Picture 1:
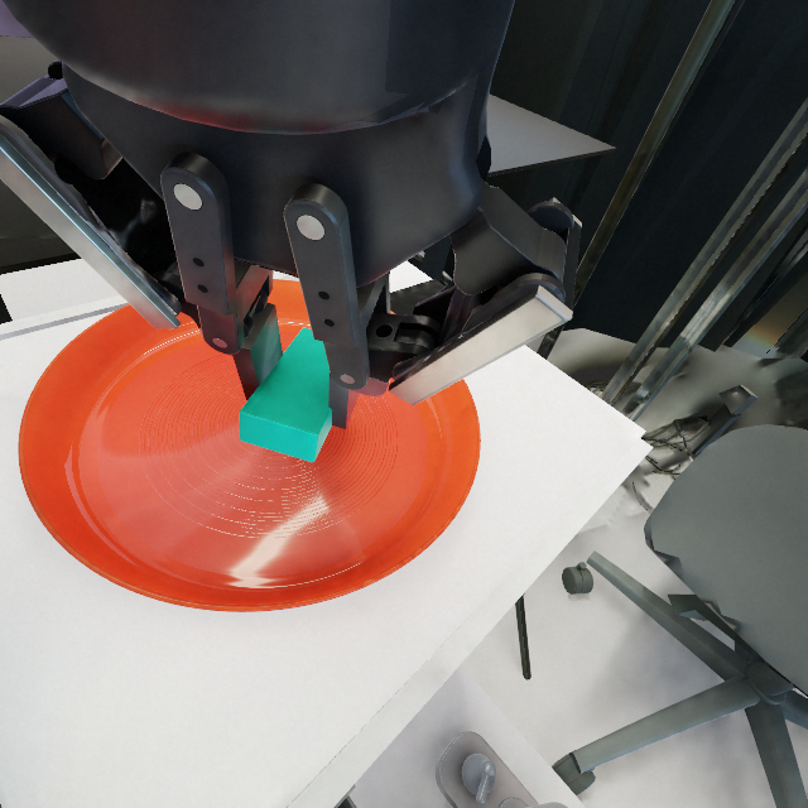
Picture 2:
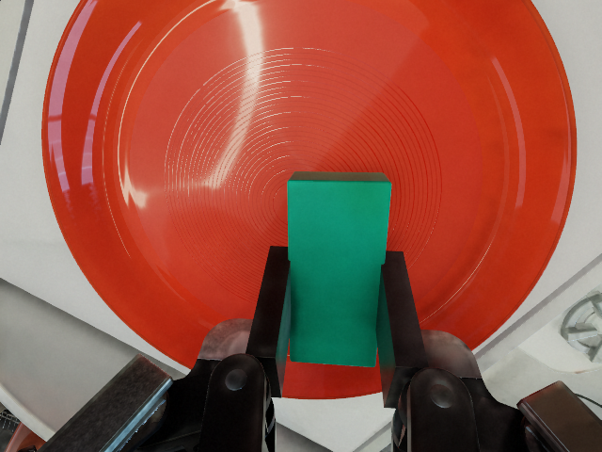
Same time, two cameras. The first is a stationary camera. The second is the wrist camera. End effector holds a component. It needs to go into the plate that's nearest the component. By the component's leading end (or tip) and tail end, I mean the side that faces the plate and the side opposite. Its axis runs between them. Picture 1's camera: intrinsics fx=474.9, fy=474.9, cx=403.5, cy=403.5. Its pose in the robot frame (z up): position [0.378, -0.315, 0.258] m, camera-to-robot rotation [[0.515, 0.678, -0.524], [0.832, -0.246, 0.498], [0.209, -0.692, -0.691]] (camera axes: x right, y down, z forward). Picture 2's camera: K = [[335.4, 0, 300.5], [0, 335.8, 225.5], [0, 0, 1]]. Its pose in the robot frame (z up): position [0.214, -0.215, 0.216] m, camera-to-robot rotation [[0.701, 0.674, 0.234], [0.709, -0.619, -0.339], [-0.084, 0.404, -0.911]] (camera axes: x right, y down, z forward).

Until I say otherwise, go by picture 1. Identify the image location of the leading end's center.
(306,401)
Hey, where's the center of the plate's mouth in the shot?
(276,398)
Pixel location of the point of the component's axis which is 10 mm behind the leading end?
(308,382)
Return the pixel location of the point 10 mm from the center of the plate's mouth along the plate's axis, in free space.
(277,381)
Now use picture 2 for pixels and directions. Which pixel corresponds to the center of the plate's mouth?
(291,221)
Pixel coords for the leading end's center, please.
(335,261)
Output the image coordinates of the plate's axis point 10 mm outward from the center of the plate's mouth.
(288,233)
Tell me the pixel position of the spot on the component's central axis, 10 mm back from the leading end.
(335,275)
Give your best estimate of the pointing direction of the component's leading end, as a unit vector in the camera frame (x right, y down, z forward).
[0.10, -0.33, 0.94]
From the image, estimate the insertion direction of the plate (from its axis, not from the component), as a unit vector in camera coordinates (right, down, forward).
[0.08, -0.40, 0.91]
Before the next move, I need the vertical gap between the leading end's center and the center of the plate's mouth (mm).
13
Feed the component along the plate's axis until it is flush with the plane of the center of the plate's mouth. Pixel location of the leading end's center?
(334,244)
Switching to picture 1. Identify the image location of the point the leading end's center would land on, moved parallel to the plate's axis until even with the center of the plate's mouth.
(304,422)
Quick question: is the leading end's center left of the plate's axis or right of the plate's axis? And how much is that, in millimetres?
12 mm right
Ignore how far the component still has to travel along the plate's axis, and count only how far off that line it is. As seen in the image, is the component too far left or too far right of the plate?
Too far right
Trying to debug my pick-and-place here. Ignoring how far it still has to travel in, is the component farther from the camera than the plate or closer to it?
Closer
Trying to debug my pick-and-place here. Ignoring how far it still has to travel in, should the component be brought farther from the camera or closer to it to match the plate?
Farther
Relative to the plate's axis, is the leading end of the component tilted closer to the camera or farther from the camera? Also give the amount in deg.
5° closer
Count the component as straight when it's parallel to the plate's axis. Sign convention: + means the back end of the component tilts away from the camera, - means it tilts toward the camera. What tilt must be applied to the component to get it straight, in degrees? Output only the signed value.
-5
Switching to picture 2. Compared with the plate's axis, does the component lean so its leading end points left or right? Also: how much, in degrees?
1° right
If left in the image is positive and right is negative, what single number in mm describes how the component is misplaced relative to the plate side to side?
-17 mm
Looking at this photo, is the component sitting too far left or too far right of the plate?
It's sitting too far right.
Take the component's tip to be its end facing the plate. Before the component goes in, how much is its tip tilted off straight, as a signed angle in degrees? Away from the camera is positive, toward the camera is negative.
+5°
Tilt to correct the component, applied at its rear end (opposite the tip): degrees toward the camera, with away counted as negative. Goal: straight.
-5°
